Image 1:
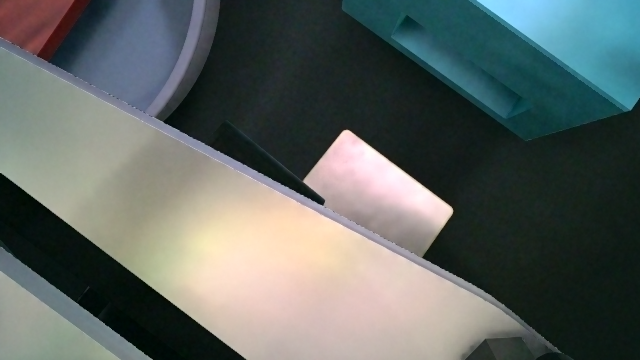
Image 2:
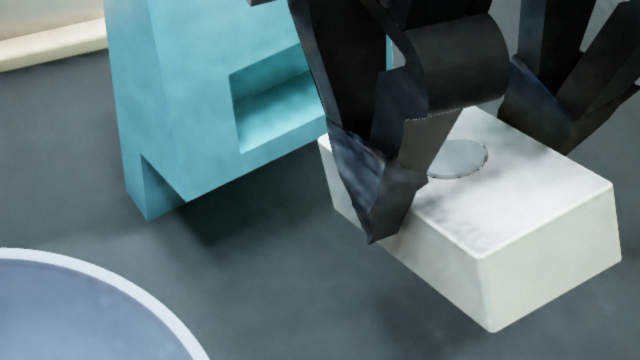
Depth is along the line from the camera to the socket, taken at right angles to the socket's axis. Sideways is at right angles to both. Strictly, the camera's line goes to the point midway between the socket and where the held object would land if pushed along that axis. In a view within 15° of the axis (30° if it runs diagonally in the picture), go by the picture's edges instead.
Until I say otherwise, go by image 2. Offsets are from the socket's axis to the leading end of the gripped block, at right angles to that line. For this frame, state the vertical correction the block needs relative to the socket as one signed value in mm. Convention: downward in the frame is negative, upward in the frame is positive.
-2.3 mm

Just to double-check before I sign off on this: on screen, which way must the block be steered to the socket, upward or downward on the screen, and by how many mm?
Downward, 2.3 mm

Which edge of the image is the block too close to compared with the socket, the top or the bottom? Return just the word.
top

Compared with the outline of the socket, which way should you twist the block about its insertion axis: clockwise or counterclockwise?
Twist it clockwise.

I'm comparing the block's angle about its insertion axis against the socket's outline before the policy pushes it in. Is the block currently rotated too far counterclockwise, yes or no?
Yes.

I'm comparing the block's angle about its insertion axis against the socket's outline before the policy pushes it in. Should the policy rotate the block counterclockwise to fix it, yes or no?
No.

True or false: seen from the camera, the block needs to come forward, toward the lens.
True

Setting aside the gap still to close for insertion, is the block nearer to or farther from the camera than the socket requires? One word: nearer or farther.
farther

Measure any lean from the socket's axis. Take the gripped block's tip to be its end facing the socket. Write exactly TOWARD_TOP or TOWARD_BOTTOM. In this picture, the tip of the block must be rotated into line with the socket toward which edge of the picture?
TOWARD_TOP

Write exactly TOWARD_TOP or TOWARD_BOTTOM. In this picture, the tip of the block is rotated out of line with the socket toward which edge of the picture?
TOWARD_BOTTOM

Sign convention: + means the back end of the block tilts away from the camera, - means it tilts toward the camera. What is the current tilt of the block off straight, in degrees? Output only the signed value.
-10

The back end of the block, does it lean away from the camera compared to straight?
No
